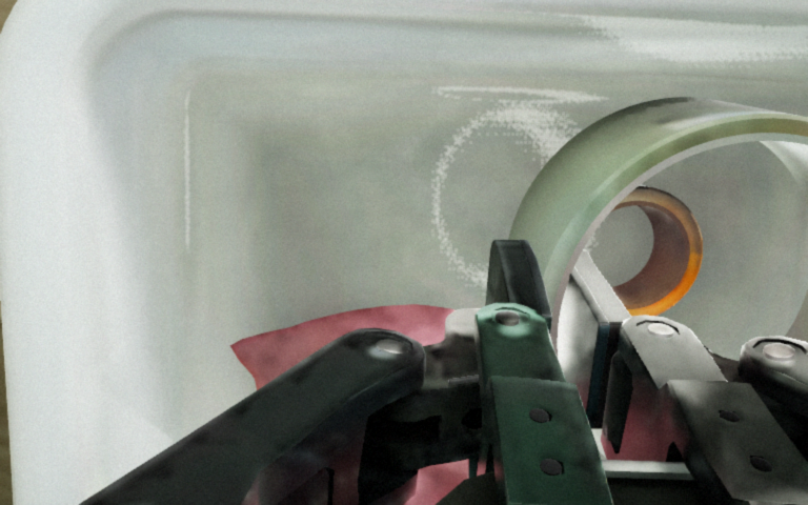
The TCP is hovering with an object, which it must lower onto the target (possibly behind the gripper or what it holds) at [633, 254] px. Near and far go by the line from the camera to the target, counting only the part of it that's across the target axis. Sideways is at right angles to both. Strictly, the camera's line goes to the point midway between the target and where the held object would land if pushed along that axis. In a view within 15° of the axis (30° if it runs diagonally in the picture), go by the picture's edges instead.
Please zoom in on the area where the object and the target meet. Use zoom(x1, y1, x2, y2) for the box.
zoom(308, 5, 808, 505)
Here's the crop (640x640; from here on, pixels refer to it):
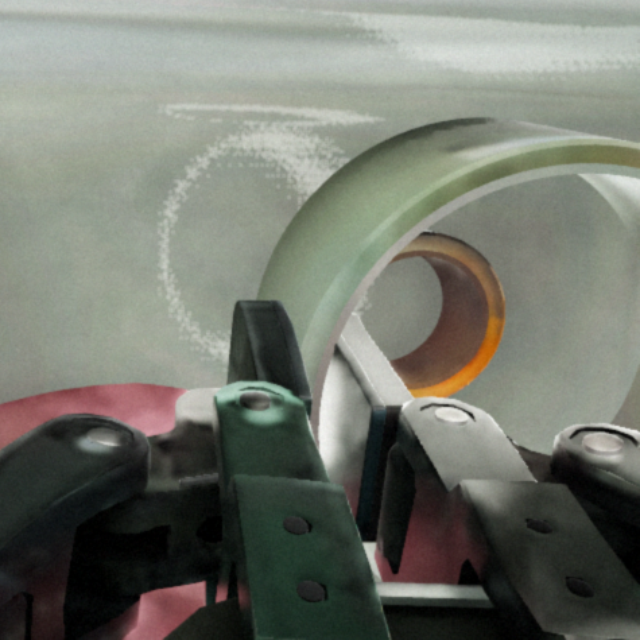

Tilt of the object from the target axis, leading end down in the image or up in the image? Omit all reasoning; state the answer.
up

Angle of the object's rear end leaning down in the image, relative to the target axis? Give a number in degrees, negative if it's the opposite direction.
6.6

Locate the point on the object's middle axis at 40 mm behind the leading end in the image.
[542, 406]

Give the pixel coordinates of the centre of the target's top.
[416, 319]

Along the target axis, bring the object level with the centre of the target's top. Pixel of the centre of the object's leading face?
[375, 297]

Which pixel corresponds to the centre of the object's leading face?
[460, 337]

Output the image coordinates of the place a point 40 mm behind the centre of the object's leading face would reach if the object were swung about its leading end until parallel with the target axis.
[571, 389]

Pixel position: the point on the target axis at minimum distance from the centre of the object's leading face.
[509, 363]

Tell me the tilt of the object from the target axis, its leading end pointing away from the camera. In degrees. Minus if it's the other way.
4.1

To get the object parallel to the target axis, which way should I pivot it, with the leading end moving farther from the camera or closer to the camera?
closer

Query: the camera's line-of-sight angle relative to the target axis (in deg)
25.8°

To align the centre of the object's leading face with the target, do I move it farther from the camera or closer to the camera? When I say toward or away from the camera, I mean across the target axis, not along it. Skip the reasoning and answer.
farther

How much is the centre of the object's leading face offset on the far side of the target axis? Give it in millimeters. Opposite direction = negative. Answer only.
-12.2

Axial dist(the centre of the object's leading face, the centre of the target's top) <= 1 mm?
no
